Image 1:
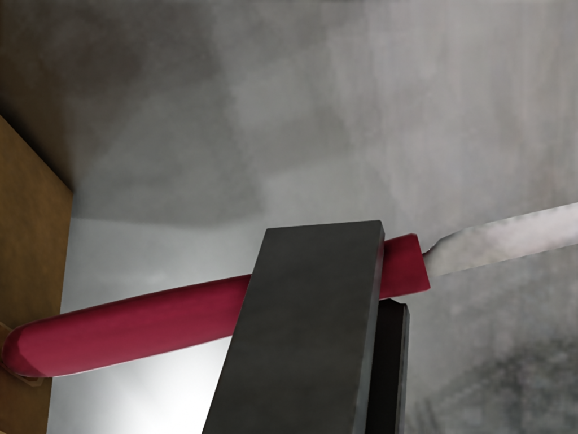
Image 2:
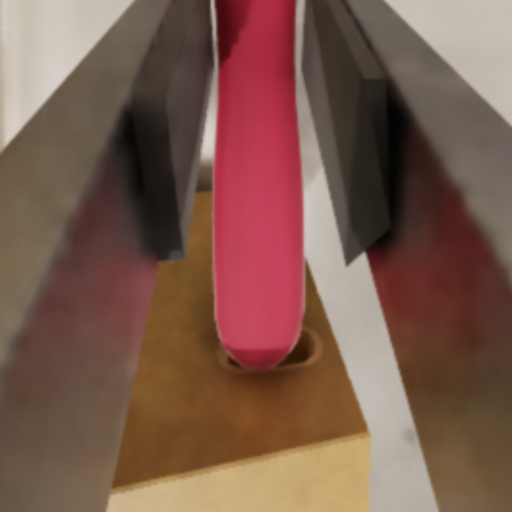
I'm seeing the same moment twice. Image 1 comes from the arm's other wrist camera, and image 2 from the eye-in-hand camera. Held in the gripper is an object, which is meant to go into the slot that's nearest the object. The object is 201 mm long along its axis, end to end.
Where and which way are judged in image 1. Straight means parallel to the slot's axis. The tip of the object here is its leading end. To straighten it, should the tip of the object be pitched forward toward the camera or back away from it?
The tip should be pitched forward toward the camera.
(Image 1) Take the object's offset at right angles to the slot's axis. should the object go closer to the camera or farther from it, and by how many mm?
farther from the camera, 4.2 mm
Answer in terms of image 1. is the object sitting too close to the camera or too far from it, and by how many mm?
too close to the camera, 4.2 mm
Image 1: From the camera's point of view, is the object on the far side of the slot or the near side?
The near side
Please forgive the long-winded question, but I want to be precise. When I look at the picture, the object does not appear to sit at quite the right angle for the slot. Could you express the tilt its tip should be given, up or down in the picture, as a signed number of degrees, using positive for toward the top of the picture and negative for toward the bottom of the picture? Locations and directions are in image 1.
-2.0°
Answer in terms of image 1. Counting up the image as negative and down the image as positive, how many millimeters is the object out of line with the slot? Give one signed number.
+1.1 mm
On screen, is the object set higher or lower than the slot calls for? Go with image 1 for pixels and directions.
lower
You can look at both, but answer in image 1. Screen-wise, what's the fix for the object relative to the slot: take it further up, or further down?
Take it further up on the screen.
